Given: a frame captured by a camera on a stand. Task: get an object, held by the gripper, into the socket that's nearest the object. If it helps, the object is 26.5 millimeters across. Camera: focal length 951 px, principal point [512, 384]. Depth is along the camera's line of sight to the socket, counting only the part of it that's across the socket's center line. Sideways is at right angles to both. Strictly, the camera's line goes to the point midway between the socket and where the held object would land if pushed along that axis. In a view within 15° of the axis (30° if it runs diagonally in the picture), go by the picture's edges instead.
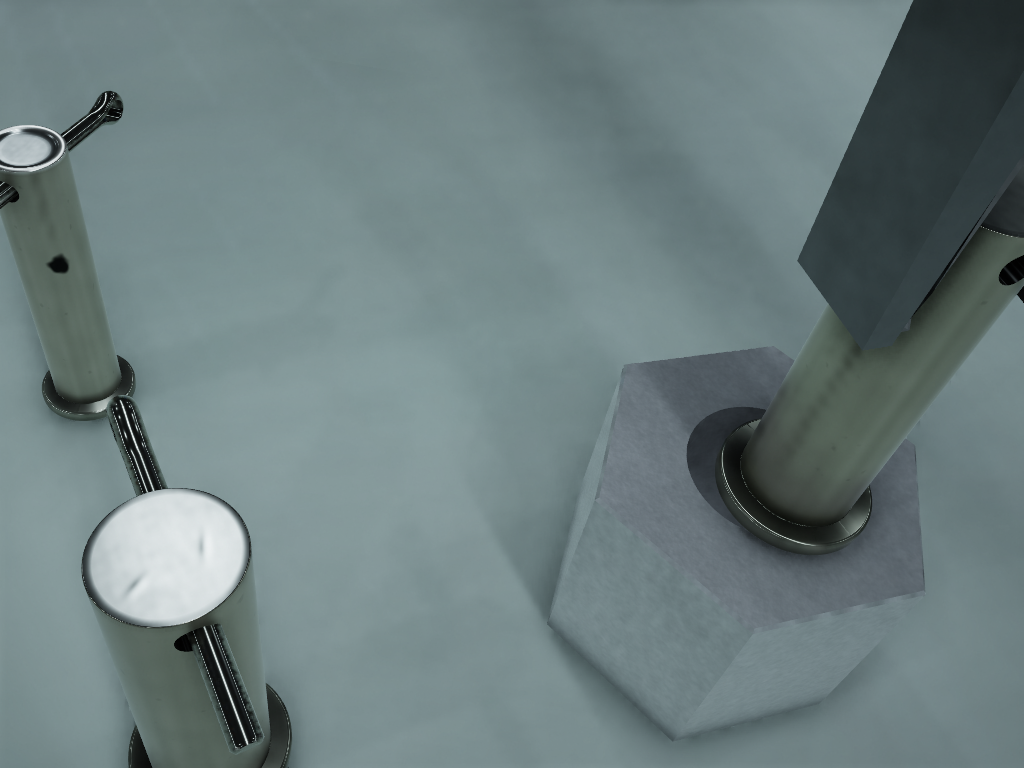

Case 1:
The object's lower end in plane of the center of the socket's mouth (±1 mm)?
yes

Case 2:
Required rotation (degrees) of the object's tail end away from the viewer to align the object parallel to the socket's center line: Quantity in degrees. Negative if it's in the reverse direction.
0.1
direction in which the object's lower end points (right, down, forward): [-0.16, 0.64, 0.75]

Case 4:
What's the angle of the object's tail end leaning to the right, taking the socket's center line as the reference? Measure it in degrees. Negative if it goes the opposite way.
0.6
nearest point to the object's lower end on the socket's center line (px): [766, 467]
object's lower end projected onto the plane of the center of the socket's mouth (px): [788, 490]
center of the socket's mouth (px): [765, 469]
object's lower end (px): [789, 488]

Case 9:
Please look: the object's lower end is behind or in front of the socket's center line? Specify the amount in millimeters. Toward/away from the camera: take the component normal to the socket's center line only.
in front, 1.4 mm

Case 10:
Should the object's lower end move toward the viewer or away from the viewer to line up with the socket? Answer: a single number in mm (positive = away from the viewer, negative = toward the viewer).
1.4
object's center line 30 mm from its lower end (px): [866, 373]
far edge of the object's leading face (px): [817, 441]
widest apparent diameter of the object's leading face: 163 px
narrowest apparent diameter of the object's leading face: 115 px
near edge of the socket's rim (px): [731, 522]
